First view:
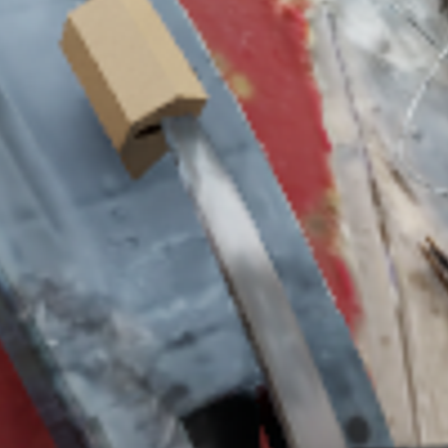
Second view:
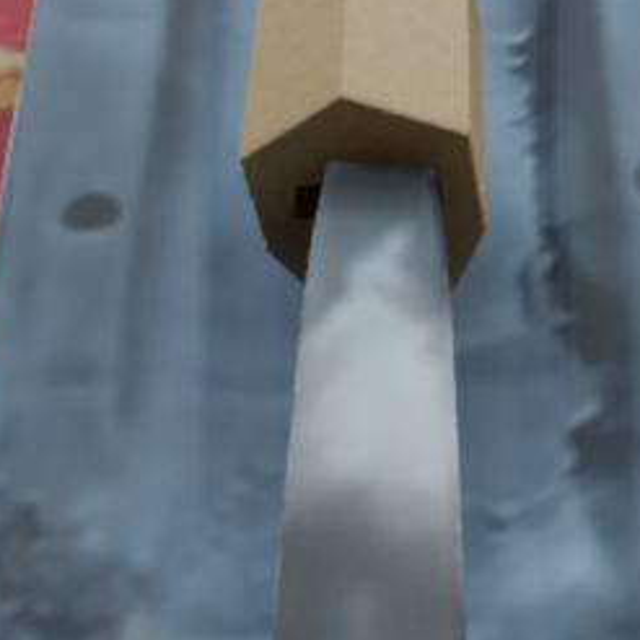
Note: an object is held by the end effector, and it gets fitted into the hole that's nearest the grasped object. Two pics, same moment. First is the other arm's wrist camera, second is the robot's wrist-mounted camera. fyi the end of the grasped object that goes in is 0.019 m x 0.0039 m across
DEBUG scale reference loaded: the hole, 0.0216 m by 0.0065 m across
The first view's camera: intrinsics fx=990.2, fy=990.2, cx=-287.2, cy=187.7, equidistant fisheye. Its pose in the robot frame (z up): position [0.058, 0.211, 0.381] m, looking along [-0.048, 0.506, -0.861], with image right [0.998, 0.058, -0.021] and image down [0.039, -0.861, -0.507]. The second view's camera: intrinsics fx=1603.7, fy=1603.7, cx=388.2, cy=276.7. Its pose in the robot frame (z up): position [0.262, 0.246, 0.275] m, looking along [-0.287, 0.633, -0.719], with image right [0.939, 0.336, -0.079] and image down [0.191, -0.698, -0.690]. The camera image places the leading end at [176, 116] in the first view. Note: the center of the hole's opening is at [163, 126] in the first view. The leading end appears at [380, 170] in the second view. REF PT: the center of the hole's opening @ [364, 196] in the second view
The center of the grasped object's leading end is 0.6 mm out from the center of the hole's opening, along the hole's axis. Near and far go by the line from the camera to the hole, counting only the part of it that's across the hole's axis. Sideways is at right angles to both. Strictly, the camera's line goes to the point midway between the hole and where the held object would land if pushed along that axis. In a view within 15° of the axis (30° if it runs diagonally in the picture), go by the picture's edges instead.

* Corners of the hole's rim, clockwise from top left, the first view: [139, 129], [192, 112], [186, 123], [134, 139]
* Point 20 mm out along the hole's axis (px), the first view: [190, 175]
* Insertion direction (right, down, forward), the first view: [-0.26, -0.83, 0.49]
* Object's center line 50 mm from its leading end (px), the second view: [371, 488]
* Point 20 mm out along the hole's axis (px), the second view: [359, 302]
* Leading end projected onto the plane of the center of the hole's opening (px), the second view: [380, 167]
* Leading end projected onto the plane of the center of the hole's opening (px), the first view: [175, 115]
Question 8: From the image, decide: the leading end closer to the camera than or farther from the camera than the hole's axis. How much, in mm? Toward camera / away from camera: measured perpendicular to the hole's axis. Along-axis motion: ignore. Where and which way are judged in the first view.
Closer, 2.7 mm
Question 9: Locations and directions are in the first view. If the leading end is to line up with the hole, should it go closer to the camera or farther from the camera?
Farther
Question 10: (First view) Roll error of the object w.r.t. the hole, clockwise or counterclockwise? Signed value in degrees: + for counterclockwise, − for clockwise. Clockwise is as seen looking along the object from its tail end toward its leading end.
-16
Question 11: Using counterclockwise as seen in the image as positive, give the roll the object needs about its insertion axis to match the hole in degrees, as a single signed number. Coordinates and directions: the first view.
16
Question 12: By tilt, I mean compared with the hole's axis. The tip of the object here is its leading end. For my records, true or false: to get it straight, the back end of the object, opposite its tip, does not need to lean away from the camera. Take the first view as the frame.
True
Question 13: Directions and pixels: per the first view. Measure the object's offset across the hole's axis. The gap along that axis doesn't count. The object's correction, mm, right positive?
-5.3 mm
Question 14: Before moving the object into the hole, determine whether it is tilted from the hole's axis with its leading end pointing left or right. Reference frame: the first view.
Right
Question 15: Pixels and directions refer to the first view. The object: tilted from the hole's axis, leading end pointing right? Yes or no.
Yes
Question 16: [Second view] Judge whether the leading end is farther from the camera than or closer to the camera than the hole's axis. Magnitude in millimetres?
Closer, 5.6 mm
